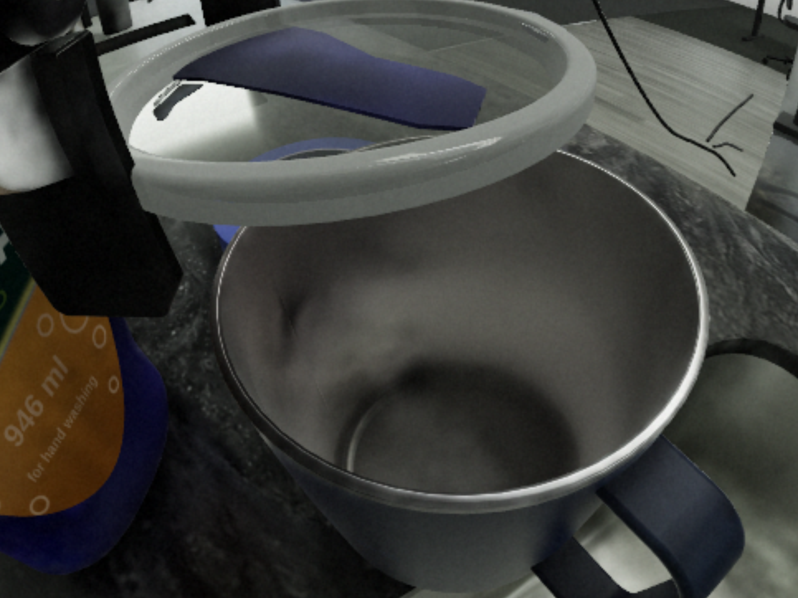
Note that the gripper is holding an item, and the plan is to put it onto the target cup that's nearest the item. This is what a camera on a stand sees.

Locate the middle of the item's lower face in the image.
[331, 75]
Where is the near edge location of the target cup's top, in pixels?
[523, 503]
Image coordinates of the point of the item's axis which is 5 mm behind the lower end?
[328, 51]
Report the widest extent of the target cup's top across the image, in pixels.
504
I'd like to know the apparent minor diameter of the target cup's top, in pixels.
372
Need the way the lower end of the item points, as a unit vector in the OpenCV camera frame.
[-0.01, 0.80, 0.60]
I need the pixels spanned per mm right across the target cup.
5.8
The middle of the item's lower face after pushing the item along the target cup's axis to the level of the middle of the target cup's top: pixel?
[345, 177]
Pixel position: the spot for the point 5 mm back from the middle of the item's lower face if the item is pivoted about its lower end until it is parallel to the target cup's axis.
[328, 51]
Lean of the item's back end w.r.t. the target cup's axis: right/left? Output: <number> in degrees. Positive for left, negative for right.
0
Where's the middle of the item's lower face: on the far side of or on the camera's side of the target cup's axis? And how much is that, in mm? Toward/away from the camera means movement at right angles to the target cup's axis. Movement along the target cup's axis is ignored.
26.9 mm to the far side
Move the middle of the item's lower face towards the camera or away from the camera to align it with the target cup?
towards
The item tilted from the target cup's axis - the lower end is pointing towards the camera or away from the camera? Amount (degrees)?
0°
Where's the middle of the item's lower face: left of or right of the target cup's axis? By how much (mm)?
20.7 mm left
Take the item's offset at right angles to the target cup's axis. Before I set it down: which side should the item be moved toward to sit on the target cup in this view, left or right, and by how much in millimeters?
Right, 20.7 millimeters
